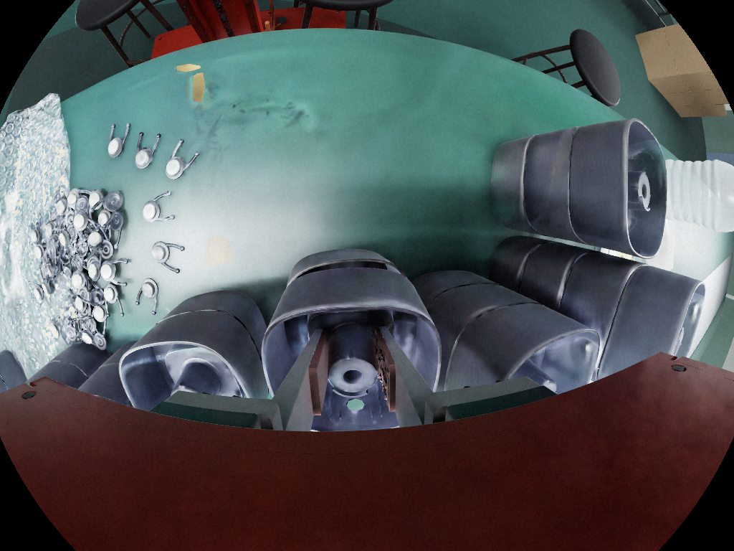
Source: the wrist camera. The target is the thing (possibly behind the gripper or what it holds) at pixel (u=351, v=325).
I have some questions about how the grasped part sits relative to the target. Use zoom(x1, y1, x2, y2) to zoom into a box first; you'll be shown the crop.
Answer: zoom(260, 210, 480, 430)
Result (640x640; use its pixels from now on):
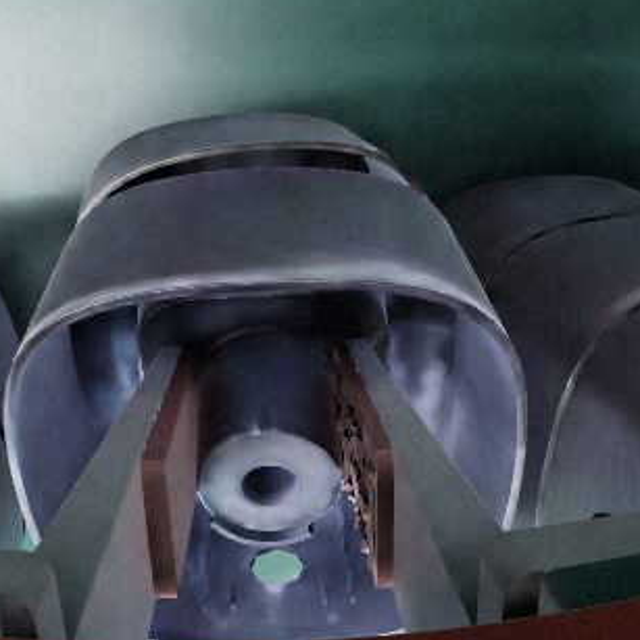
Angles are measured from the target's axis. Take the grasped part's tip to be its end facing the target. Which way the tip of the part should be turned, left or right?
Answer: It should be turned to the left.
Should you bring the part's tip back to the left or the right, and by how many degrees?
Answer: The left, 10°
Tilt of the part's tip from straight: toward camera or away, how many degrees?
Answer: Toward, 6°
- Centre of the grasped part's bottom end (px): (264,356)
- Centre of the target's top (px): (264,335)
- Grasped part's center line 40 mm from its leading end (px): (270,496)
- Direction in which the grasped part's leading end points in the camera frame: [-0.07, -0.39, 0.92]
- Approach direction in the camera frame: [-0.20, -0.24, 0.95]
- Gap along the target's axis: 0.0101 m
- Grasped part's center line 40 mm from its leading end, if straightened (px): (303,464)
